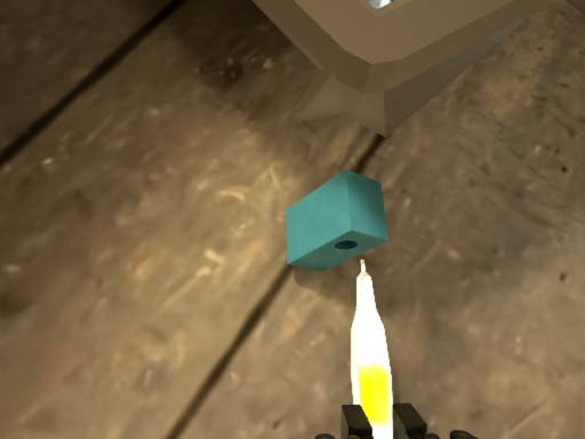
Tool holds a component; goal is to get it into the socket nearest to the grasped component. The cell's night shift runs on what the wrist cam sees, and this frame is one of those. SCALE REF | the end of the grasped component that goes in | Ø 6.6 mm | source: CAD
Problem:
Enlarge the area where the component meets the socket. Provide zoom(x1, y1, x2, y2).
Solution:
zoom(310, 220, 430, 340)
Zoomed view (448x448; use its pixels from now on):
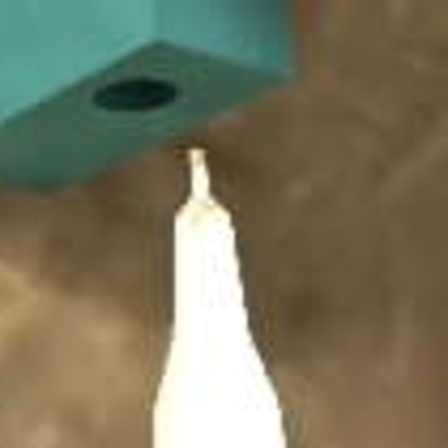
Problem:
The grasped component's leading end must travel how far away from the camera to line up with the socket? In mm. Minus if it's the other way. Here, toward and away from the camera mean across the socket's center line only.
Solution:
-4.2
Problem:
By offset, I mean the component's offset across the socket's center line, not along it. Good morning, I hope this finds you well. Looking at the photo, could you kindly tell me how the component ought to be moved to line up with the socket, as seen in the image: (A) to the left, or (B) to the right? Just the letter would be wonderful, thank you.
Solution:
A
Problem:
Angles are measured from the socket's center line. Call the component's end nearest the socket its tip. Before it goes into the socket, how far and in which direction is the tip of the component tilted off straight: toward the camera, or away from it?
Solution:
6° toward the camera
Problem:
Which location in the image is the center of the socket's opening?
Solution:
[135, 95]
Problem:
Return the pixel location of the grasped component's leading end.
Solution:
[197, 151]
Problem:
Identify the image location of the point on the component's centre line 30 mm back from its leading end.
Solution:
[217, 419]
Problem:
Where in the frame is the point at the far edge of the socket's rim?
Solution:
[137, 112]
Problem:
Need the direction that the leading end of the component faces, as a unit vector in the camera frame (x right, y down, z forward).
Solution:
[-0.03, -0.94, 0.33]
